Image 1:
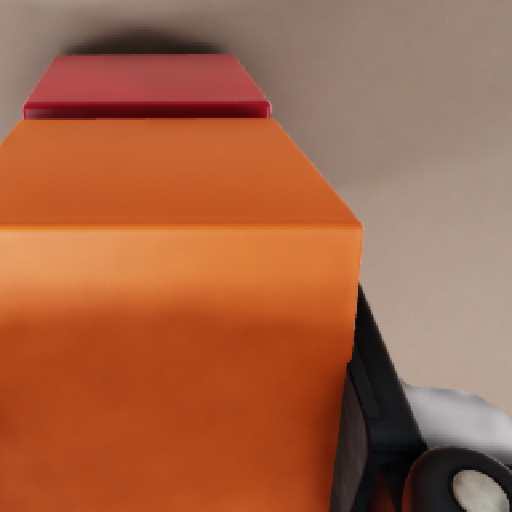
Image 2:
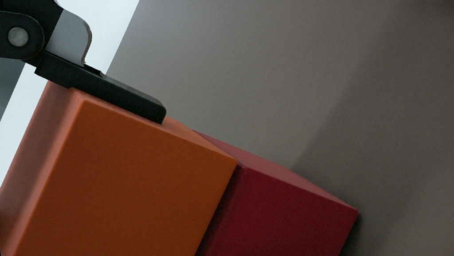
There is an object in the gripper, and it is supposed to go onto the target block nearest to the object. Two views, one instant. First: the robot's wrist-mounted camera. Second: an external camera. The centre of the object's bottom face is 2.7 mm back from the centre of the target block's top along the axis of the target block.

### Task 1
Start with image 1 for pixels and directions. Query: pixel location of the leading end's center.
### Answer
(147, 237)
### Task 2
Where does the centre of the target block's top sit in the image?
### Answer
(147, 217)
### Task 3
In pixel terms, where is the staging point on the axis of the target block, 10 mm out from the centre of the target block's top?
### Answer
(148, 241)
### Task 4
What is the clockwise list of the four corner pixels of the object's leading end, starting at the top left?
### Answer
(17, 118), (276, 117), (264, 344), (30, 344)
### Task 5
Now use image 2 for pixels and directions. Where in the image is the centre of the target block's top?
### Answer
(184, 210)
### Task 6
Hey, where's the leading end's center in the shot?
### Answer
(174, 204)
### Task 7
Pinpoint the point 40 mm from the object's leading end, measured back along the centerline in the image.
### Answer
(61, 169)
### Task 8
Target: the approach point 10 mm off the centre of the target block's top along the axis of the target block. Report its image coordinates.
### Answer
(158, 202)
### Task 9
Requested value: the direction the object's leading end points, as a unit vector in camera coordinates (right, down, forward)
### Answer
[0.79, 0.34, 0.51]
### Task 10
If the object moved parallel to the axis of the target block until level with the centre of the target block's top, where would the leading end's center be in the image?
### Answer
(181, 206)
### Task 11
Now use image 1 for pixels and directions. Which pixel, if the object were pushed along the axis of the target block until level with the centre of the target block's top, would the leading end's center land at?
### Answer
(147, 230)
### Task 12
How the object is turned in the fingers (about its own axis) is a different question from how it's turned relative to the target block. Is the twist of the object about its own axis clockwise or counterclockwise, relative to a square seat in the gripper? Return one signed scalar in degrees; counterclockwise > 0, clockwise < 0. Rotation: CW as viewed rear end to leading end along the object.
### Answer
1
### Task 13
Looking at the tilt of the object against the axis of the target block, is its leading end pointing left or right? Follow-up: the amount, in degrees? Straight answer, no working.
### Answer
0 degrees
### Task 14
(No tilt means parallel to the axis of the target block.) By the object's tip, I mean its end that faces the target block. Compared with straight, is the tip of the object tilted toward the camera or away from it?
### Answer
The tip is tilted 3° away from the camera.
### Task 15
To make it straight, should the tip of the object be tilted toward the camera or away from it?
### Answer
The tip should be tilted 3° toward the camera.
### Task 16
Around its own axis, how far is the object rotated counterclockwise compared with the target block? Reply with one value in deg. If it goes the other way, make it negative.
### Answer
0
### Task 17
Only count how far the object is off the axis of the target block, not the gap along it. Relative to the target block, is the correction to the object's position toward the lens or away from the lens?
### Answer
Toward the lens
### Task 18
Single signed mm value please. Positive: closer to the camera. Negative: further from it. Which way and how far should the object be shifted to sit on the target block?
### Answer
3
